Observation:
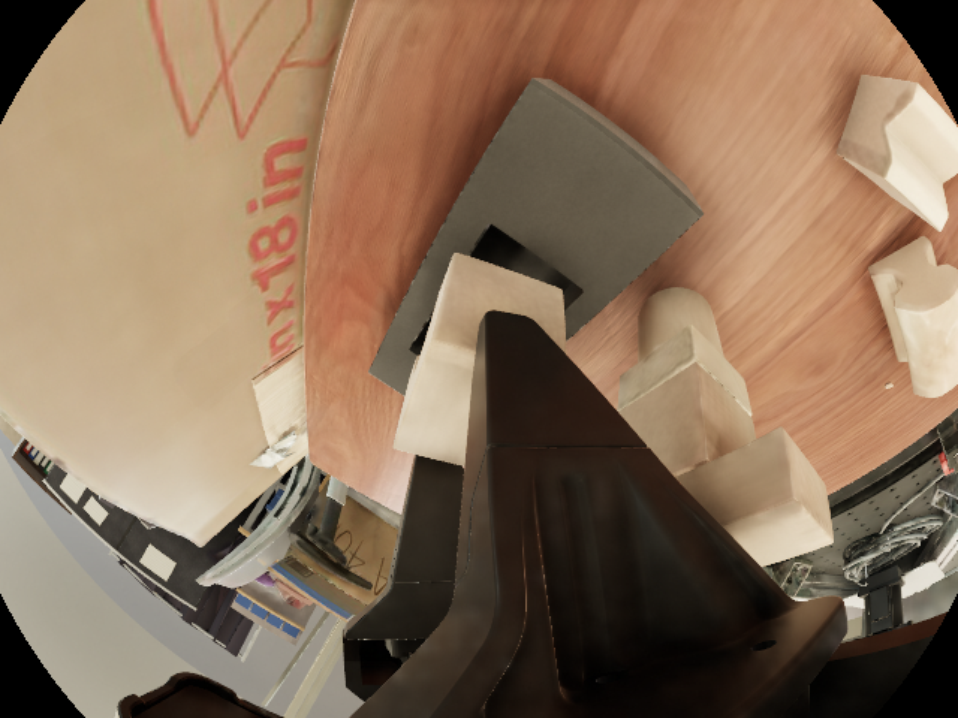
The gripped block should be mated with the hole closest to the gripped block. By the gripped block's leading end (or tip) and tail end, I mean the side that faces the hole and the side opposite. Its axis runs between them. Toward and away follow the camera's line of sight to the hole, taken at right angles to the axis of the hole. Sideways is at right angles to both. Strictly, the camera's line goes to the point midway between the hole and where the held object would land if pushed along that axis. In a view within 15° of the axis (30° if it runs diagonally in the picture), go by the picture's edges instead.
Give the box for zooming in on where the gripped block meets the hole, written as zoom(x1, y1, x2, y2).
zoom(300, 100, 680, 480)
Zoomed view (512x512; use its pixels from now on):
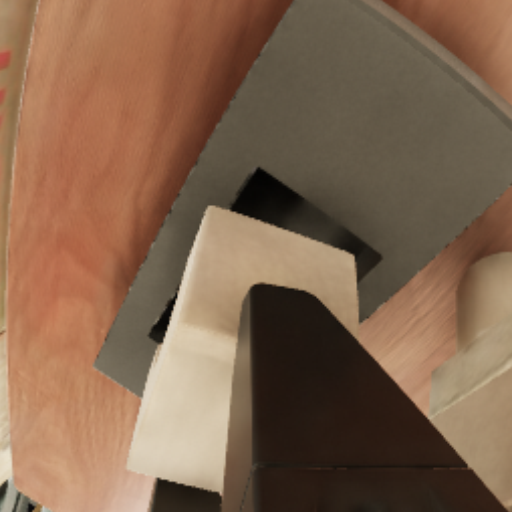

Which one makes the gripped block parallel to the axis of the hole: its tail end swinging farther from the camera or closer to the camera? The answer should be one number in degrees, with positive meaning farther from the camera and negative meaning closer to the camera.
-4

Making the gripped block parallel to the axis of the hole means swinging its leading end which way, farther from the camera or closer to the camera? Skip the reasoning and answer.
farther

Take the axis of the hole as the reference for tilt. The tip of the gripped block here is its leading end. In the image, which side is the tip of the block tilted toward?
Left

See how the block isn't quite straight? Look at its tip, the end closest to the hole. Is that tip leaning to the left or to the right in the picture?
Left

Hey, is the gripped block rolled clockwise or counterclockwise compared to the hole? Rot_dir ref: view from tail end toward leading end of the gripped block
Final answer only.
counterclockwise

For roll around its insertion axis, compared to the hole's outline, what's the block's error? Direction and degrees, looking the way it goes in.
Counterclockwise 9°

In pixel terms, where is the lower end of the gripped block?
[233, 323]

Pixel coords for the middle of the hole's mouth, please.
[246, 302]

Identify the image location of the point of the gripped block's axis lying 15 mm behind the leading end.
[225, 378]

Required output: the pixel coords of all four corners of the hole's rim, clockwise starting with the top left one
[255, 164], [384, 257], [240, 397], [146, 336]

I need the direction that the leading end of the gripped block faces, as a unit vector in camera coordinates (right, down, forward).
[0.11, -0.79, 0.60]

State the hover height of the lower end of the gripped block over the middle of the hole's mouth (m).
0.0084

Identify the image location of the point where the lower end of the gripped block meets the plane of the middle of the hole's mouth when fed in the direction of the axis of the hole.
[245, 301]
